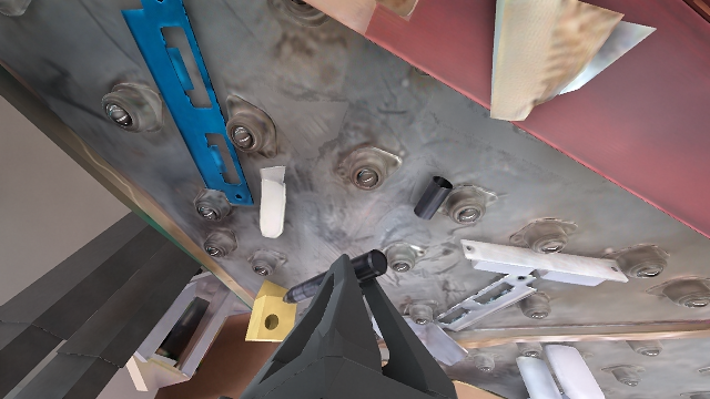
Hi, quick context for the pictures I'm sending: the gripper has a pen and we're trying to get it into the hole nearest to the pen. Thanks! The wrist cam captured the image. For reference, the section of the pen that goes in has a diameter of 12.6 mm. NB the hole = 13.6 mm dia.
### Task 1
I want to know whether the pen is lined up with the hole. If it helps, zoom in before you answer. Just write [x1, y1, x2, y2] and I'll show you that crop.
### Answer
[210, 260, 330, 380]
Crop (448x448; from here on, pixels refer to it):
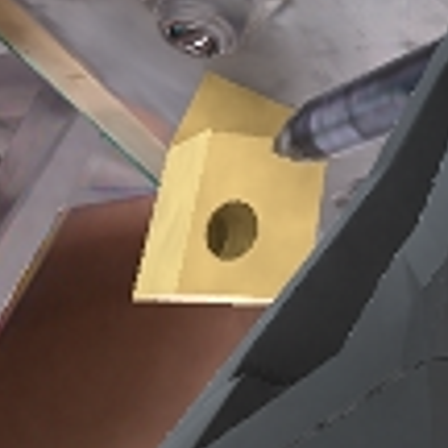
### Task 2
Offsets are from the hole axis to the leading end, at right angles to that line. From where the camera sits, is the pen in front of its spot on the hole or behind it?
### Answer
behind
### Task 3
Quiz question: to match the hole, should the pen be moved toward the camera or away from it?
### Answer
Toward it
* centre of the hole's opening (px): [232, 229]
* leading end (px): [276, 147]
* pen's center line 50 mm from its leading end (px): [362, 113]
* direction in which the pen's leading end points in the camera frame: [-0.58, 0.45, 0.68]
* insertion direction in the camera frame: [-0.59, 0.45, 0.67]
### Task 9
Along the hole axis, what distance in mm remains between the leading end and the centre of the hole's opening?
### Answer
Can't tell exactly at this size: probably 0 to 22 mm. A closer look would help.
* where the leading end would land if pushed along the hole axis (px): [253, 156]
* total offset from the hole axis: 18 mm
